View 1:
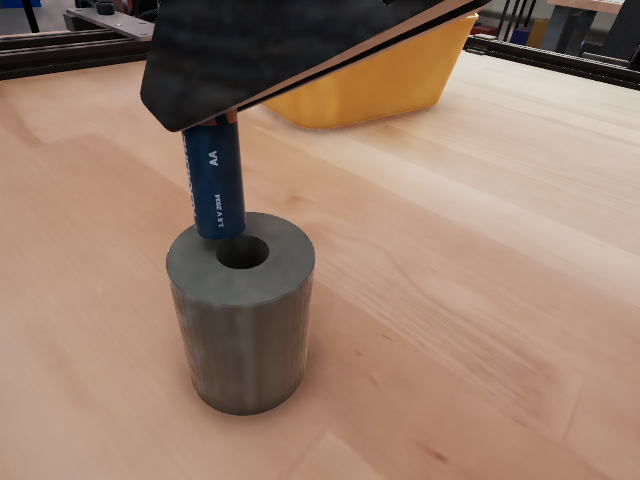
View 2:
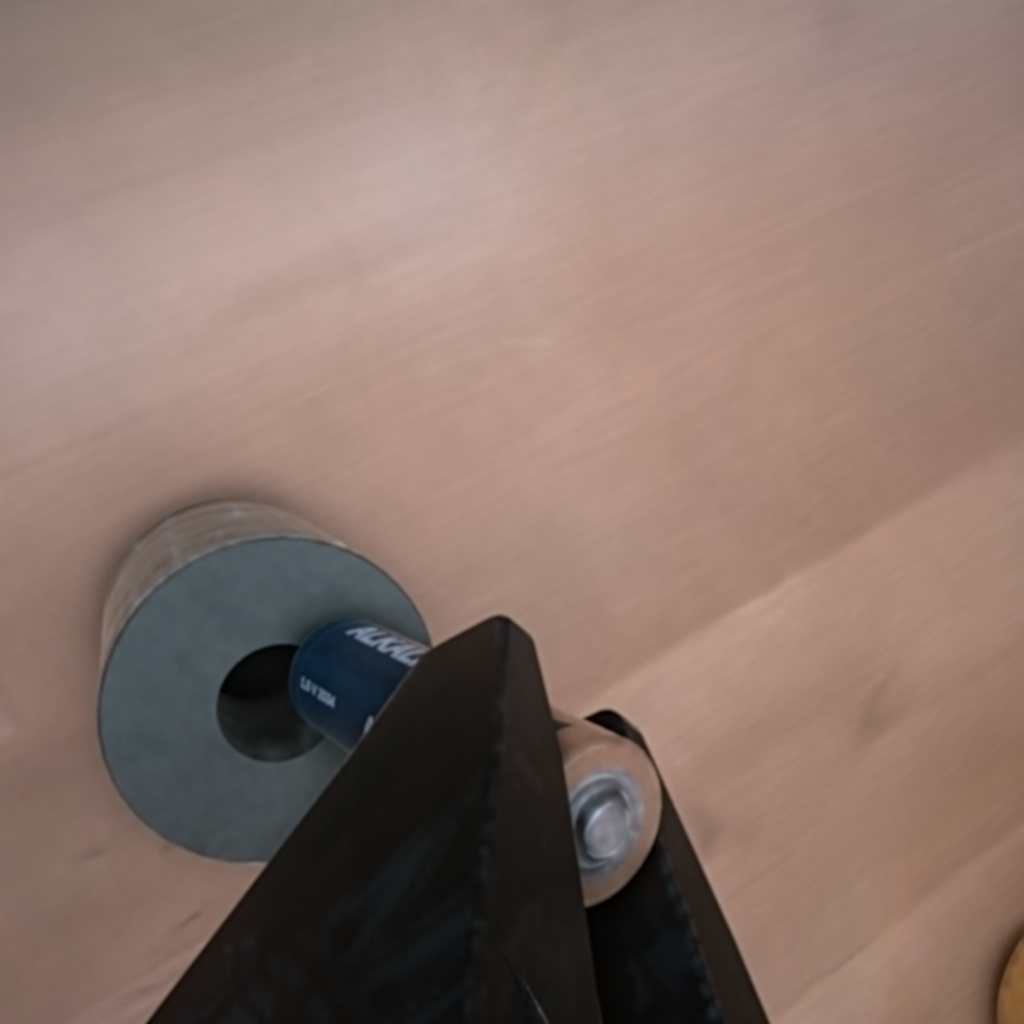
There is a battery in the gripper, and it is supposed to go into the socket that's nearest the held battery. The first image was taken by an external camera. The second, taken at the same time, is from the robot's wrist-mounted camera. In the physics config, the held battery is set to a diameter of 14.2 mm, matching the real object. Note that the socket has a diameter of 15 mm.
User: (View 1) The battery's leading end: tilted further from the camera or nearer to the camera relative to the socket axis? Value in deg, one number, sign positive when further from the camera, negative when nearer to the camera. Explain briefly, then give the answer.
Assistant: If it were straight, the battery would be seen about 54° from end-on
It's seen about 66° from end-on
Its back end leans 66 - 54 = 12° further from the camera, so its leading end points nearer to the camera
Answer: -12

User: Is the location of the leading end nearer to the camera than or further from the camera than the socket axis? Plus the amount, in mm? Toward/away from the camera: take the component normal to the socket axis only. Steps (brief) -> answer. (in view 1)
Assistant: View 1: leading end at (221, 229), socket at (242, 251)
View 2: leading end at (342, 673), socket at (279, 703)
Let g be the gap along the axis, d the offset away from view 1's camera, and s the offset to the right in view 1
s ≈ -5.3 mm
In view 1 it looks 6.6 mm out along the axis: 0.77 g + 0.64 d + 0.02 s = 6.6
In view 2 it looks 8.2 mm across the axis (right is positive): 0.81 d - 0.59 s = 8.2
Solving: g = 3.5 mm, d = 6.3 mm
Answer: 6.3 mm further

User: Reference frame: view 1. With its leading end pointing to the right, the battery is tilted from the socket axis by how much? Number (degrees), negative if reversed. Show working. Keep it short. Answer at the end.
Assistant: Leading end at (221, 229)
20 mm back along its center line: (213, 161)
If it were straight, that would be at (215, 167)
The difference has a component of 1.8 px to the left
At about 3.96 px/mm, that's 1.8 / 3.96 = 0.5 mm
Its back end leans asin(0.5 / 20) = 1° that way, so its leading end points to the right
Answer: +1
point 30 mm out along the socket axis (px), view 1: (237, 153)
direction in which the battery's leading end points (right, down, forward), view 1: [0.00, 0.90, 0.44]
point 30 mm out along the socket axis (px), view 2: (328, 794)
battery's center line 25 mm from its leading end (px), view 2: (447, 735)
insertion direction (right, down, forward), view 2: [-0.38, -0.10, 0.92]
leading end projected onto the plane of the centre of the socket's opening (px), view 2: (336, 665)
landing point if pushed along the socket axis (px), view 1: (222, 239)
